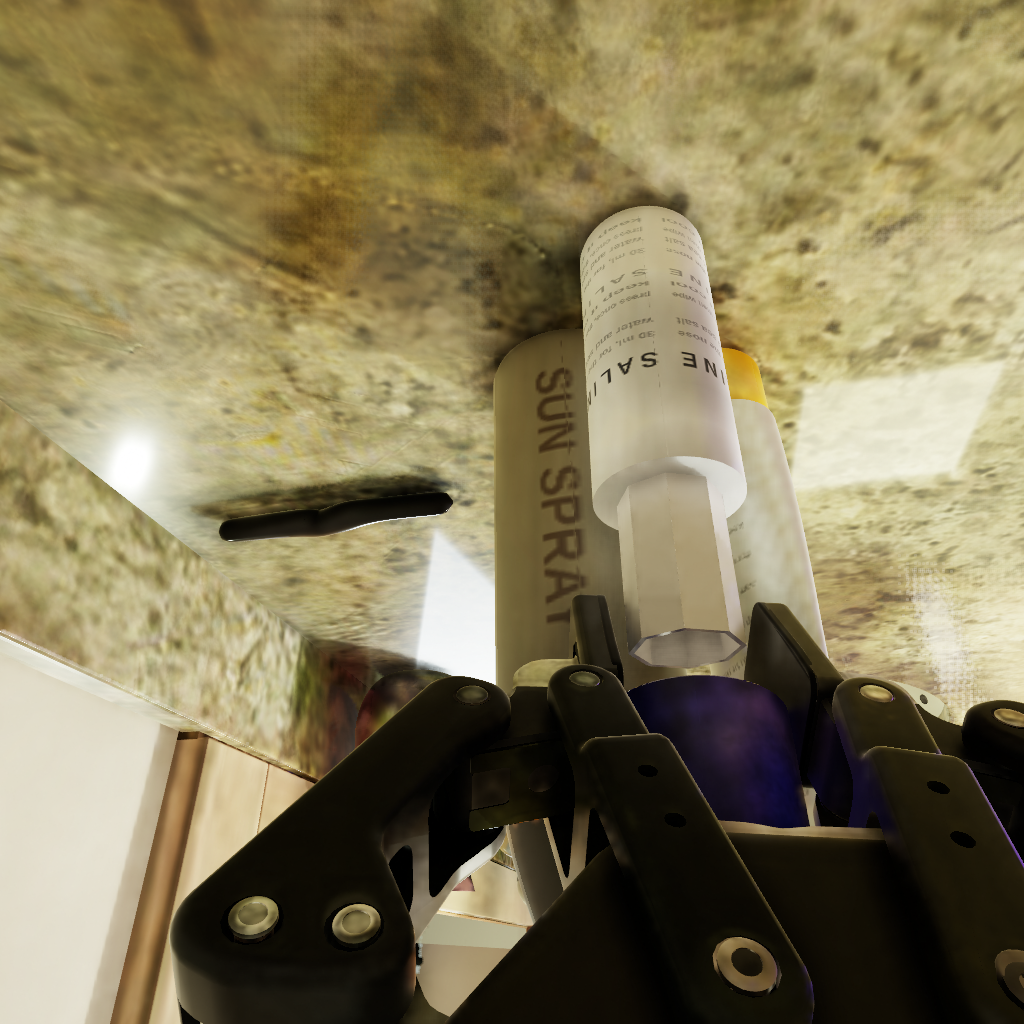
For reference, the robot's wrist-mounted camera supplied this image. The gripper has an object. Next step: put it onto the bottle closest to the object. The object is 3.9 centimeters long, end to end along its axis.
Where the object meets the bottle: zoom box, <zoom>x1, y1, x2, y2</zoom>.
<zoom>530, 610, 840, 920</zoom>
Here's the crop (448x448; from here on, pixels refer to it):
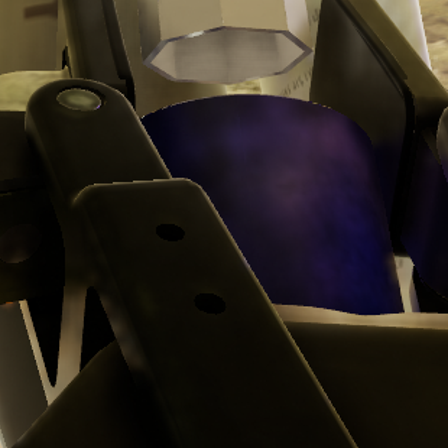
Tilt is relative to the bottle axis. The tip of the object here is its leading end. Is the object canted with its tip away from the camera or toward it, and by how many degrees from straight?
Tip away from the camera, 12°
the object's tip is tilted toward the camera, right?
no
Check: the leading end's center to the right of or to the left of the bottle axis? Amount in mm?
Left, 0.2 mm
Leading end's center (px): [236, 159]
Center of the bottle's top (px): [225, 57]
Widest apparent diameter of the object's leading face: 267 px
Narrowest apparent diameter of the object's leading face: 123 px
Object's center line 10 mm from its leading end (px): [245, 230]
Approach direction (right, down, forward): [0.01, -0.86, 0.52]
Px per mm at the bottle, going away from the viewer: 2.5
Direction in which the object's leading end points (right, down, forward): [0.06, -0.73, 0.68]
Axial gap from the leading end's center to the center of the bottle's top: 14.4 mm
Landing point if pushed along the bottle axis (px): [224, 58]
